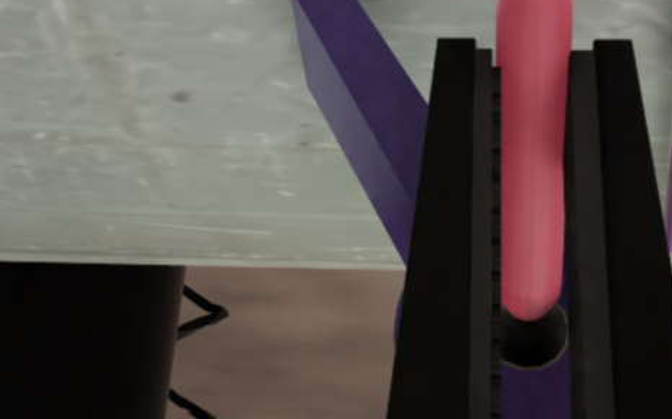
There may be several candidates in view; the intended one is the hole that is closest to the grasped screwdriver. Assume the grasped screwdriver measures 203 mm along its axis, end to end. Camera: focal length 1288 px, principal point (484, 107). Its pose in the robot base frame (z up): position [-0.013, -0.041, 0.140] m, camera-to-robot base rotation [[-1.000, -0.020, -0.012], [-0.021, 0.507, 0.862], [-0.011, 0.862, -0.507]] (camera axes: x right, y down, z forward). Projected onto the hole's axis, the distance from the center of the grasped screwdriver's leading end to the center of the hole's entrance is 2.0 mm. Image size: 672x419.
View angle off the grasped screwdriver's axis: 32.1°
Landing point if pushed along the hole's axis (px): (527, 306)
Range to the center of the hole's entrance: 20.0 cm
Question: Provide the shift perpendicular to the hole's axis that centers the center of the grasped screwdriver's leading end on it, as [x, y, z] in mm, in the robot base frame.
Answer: [0.1, 0.0, 3.8]
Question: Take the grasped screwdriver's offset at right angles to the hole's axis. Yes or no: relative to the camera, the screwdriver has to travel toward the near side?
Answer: Yes
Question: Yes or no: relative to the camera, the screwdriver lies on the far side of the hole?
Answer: Yes
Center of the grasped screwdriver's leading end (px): (528, 301)
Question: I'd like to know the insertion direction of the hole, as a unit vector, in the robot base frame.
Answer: [0.00, 1.00, 0.00]
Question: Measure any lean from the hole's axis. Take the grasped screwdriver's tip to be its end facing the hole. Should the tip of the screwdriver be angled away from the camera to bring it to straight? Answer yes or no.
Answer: yes
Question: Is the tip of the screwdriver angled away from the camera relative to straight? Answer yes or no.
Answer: no
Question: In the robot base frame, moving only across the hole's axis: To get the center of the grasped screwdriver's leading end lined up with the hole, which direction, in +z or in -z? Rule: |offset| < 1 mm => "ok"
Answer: +z
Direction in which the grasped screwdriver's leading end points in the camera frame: [-0.01, 0.65, 0.76]
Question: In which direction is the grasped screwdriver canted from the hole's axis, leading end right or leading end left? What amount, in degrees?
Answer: 2.2° right
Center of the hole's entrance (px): (527, 329)
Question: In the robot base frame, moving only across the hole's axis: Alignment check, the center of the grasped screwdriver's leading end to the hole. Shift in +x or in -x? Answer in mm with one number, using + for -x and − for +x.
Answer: -0.1
